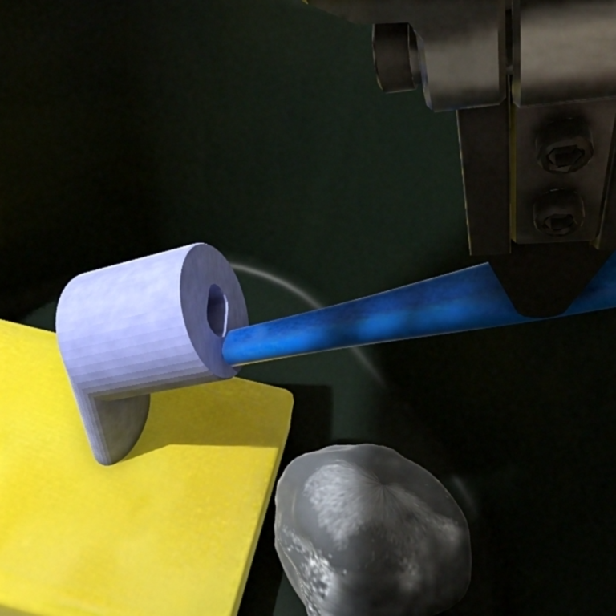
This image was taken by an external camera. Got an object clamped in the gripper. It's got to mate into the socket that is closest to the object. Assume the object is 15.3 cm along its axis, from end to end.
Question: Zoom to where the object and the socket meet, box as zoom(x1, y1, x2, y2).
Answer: zoom(120, 240, 350, 470)
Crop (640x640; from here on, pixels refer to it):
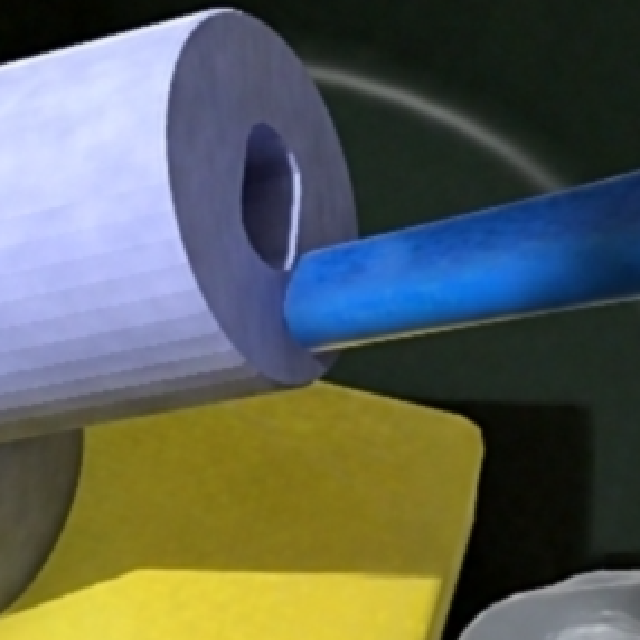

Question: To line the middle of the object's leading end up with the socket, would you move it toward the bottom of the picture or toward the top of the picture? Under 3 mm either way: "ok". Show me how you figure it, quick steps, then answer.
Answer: Leading end at [299, 304], socket at [271, 196]
Gap along the axis ≈ 0.6 mm
Pushed straight in, it lands at [293, 305]
Its miss has a component of 111.8 px toward the bottom of the picture
Scale that way ≈ 11.38 px/mm
Offset = 111.8 / 11.38 = 9.8 mm
Answer: up

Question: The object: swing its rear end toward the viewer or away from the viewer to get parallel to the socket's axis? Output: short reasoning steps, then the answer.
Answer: If it were straight, the object would be seen about 63° from end-on
It's seen about 50° from end-on
Its rear end leans 63 - 50 = 13° toward the viewer, so its leading end points away from the viewer
Answer: away

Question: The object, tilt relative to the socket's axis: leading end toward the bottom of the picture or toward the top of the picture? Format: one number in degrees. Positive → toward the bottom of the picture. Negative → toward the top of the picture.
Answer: 1

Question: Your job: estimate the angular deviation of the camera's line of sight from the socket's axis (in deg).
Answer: 63

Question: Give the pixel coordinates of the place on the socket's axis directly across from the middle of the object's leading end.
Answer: [276, 195]
